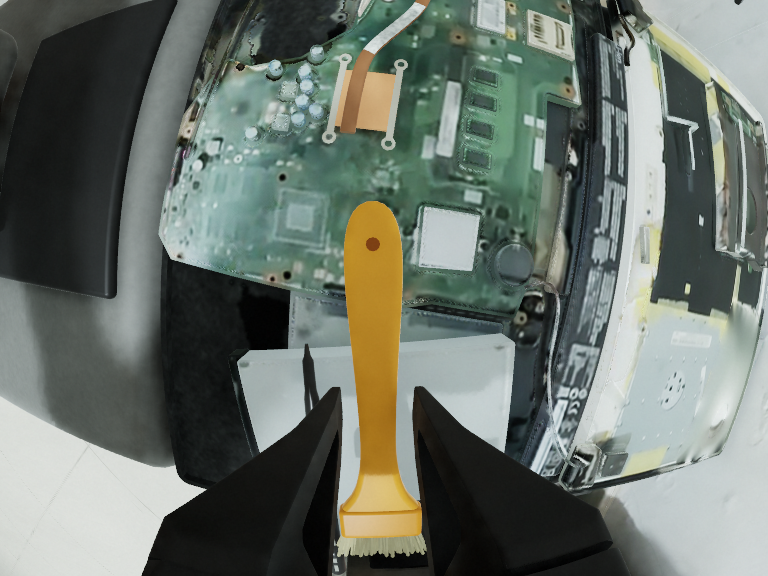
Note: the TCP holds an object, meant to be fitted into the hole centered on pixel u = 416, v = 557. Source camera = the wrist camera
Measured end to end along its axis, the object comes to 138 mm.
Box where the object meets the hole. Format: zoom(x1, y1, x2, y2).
zoom(240, 156, 660, 576)
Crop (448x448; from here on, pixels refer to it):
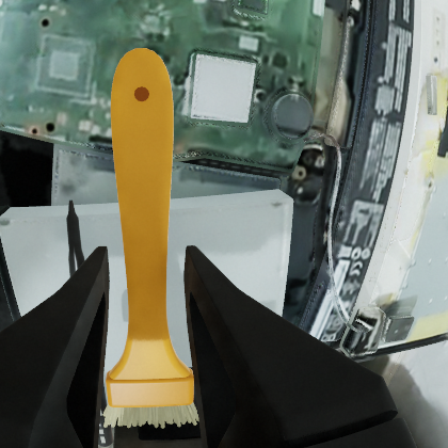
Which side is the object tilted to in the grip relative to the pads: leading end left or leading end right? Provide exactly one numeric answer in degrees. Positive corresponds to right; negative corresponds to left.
1
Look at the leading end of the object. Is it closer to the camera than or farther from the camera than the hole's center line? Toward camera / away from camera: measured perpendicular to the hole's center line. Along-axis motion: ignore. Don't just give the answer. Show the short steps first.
Leading end at [151, 422], hole at [188, 428]
Gap along the axis ≈ 3.5 mm
Pushed straight in, it lands at [152, 427]
Its miss has a component of 2.6 px farther from the camera
Scale that way ≈ 1.83 px/mm
Offset = 2.6 / 1.83 = 1.4 mm
Answer: Farther
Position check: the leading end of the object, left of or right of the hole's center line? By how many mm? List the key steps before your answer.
Leading end at [151, 422], hole at [188, 428]
Gap along the axis ≈ 3.5 mm
Pushed straight in, it lands at [152, 427]
Its miss has a component of 36.4 px left
Scale that way ≈ 2.56 px/mm
Offset = 36.4 / 2.56 = 14.2 mm
Answer: 14.2 mm left
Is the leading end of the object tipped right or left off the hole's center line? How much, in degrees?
2° left
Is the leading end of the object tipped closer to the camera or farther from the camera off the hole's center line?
Closer
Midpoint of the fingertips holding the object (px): [146, 260]
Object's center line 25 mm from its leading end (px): [150, 375]
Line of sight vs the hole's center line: 37°
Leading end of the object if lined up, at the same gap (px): [188, 423]
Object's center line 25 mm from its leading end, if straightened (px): [148, 381]
